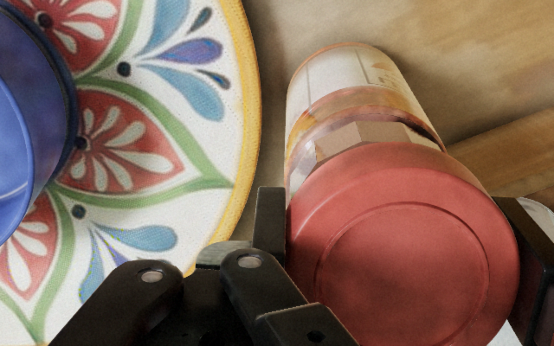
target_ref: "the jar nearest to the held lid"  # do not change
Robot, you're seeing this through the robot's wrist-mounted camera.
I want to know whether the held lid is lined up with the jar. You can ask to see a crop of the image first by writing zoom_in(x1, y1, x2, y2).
zoom_in(230, 36, 540, 346)
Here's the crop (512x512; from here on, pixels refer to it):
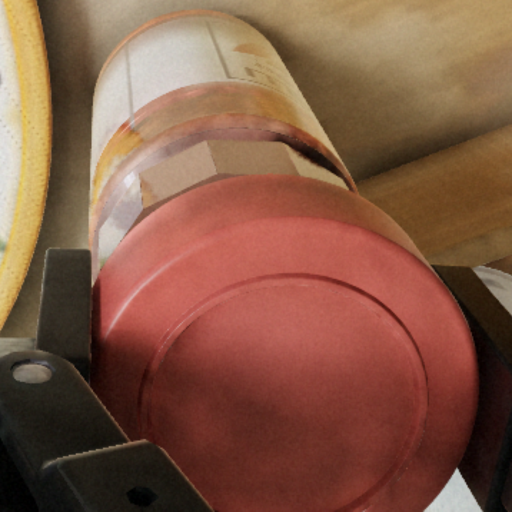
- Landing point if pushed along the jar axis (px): (248, 312)
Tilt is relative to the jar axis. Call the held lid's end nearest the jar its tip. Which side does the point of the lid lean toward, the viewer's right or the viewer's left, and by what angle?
The viewer's left, 2°
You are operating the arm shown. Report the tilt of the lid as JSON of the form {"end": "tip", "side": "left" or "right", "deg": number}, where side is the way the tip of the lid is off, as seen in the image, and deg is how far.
{"end": "tip", "side": "left", "deg": 2}
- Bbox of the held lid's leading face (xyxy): [80, 174, 441, 504]
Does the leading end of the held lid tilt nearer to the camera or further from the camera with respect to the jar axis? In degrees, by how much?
Further, 6°
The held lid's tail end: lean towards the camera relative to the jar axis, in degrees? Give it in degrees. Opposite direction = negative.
6
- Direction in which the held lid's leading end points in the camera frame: [0.00, -0.30, 0.95]
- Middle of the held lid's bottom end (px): (259, 348)
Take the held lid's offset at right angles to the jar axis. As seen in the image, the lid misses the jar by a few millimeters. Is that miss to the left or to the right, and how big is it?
To the right, 0.7 mm
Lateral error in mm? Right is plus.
0.7 mm
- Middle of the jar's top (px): (243, 310)
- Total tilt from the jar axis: 6°
